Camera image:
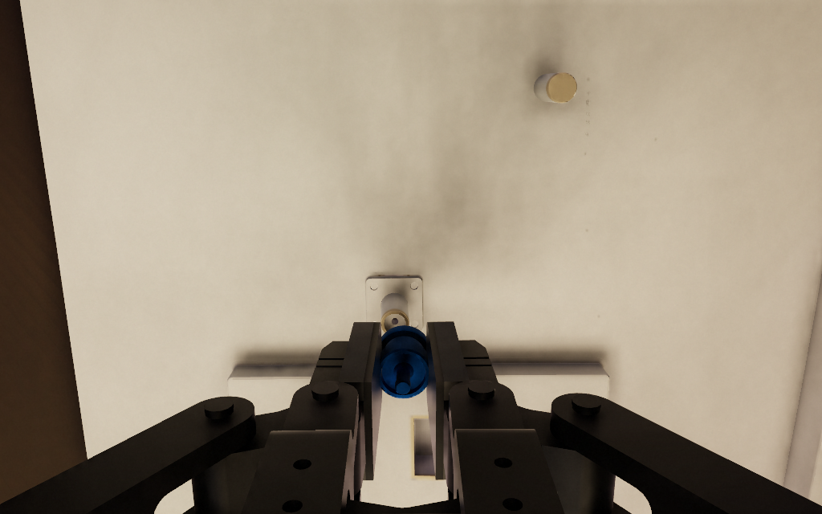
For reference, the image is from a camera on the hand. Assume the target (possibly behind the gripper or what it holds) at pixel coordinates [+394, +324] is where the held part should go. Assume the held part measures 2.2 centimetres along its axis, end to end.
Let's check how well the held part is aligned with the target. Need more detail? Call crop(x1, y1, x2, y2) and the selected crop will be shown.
crop(350, 290, 460, 400)
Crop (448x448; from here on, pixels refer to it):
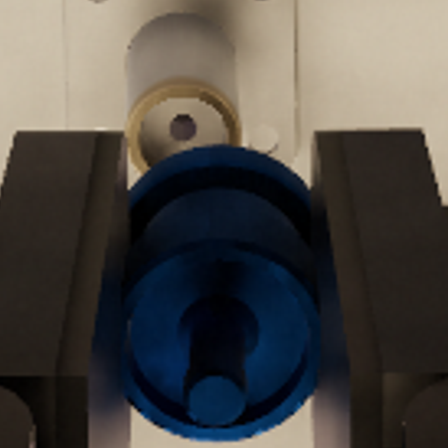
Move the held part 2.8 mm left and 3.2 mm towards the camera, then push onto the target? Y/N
Yes. It's already straight, so go ahead.
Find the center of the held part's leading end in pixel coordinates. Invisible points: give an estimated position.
(221, 239)
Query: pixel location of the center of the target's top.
(182, 139)
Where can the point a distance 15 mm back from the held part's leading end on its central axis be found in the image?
(219, 344)
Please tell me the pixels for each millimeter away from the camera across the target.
13.6
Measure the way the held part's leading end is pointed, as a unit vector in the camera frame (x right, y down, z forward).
[0.00, -0.28, 0.96]
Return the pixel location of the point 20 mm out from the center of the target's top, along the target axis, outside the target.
(177, 258)
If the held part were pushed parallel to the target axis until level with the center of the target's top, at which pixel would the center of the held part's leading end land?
(221, 184)
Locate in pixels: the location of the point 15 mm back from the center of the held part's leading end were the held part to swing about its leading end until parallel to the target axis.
(221, 339)
